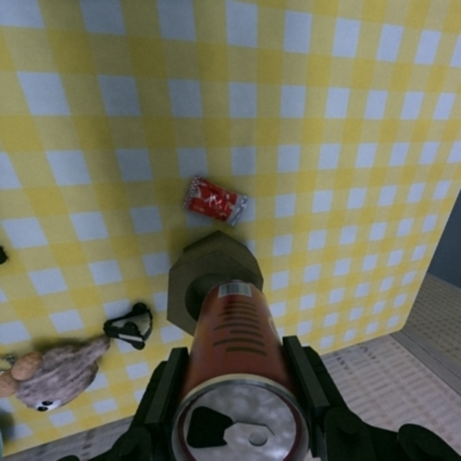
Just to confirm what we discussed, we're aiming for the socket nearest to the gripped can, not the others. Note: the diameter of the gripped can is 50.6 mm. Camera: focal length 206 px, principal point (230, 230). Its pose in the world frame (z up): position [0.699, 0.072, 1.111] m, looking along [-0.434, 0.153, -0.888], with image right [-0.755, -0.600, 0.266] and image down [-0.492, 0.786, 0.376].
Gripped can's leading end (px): (235, 309)
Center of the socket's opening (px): (214, 300)
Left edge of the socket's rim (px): (184, 298)
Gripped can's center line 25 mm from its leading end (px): (235, 331)
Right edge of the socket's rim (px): (243, 303)
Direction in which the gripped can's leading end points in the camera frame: [0.00, -0.17, 0.99]
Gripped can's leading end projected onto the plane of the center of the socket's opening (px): (234, 293)
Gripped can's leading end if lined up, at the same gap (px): (210, 317)
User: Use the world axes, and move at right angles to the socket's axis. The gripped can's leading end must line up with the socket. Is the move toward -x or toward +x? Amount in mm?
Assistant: 10.0 mm +x
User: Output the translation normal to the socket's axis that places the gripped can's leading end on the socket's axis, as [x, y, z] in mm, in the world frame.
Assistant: [10.0, 16.8, -3.7]
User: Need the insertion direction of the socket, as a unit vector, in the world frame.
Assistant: [-0.35, 0.00, -0.94]
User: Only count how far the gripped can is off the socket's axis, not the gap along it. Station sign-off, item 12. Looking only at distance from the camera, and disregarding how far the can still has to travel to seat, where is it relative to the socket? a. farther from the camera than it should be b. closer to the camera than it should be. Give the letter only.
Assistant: b
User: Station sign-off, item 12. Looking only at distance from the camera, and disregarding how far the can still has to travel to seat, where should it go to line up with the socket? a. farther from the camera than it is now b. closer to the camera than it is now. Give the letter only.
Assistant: a
